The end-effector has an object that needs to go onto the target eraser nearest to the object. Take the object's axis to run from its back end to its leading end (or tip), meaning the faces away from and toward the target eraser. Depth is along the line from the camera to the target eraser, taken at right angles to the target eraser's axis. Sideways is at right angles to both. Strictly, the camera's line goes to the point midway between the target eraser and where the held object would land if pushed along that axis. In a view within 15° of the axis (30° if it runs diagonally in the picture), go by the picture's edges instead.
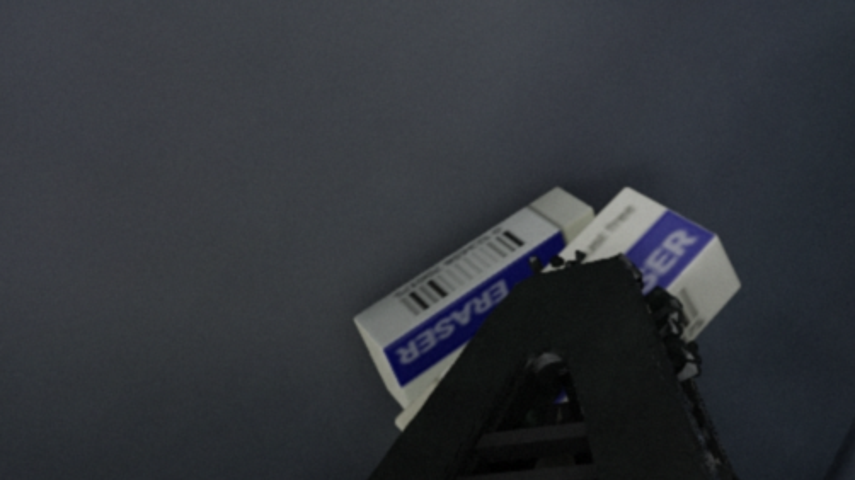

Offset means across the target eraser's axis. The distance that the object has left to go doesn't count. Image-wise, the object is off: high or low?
High

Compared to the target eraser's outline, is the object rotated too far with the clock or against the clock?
against

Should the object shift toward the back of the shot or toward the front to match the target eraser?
Toward the back

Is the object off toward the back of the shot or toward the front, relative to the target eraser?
Toward the front

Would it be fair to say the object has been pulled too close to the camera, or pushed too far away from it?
pulled
